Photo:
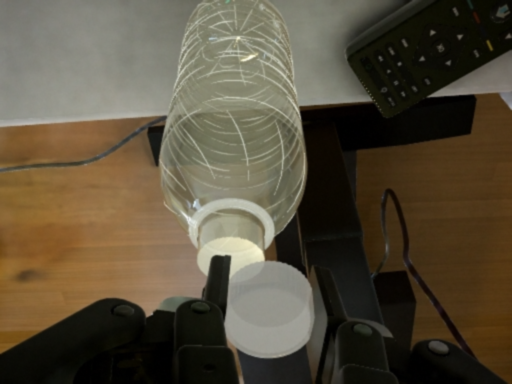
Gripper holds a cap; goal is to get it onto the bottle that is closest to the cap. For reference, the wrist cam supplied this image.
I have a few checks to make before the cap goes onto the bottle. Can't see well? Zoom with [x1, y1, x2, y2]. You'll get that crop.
[130, 124, 390, 384]
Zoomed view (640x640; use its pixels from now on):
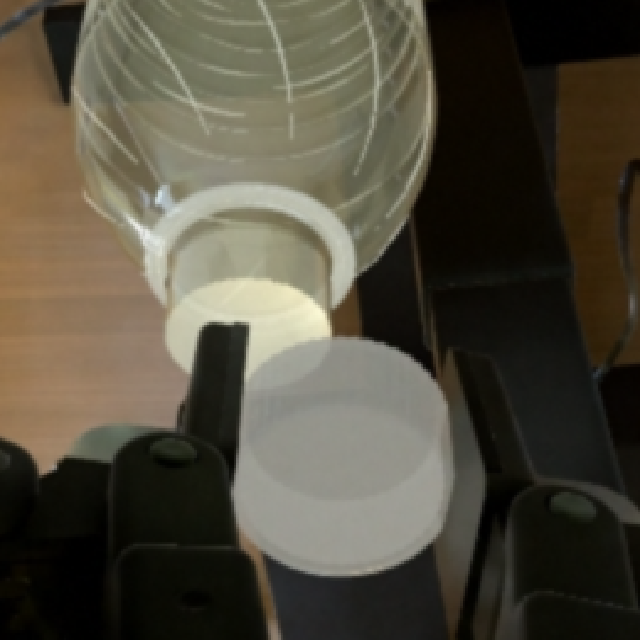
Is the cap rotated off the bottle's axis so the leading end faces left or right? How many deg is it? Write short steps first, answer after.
Leading end at [340, 426]
10 mm back along its center line: [341, 476]
If it were straight, that would be at [343, 489]
The difference has a component of 2.3 px left
At about 7.88 px/mm, that's 2.3 / 7.88 = 0.3 mm
Its back end leans asin(0.3 / 10) = 2° that way, so its leading end points right
Final answer: 2 degrees right
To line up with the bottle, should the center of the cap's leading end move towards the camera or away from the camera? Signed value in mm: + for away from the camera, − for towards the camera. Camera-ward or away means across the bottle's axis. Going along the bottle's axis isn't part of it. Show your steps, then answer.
Leading end at [340, 426], bottle at [248, 336]
Gap along the axis ≈ 16.3 mm
Pushed straight on, it lands at [336, 334]
Its miss has a component of 1.4 px towards the camera
Scale that way ≈ 4.74 px/mm
Offset = 1.4 / 4.74 = 0.3 mm
Final answer: +0.3
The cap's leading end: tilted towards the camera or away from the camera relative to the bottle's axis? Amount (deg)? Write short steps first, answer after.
If it were straight, the cap would be seen about 52° from end-on
It's seen about 38° from end-on
Its back end leans 52 - 38 = 14° towards the camera, so its leading end points away from the camera
Final answer: 14 degrees away
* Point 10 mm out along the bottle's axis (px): [246, 391]
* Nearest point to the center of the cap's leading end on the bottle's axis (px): [245, 428]
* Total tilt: 14 degrees
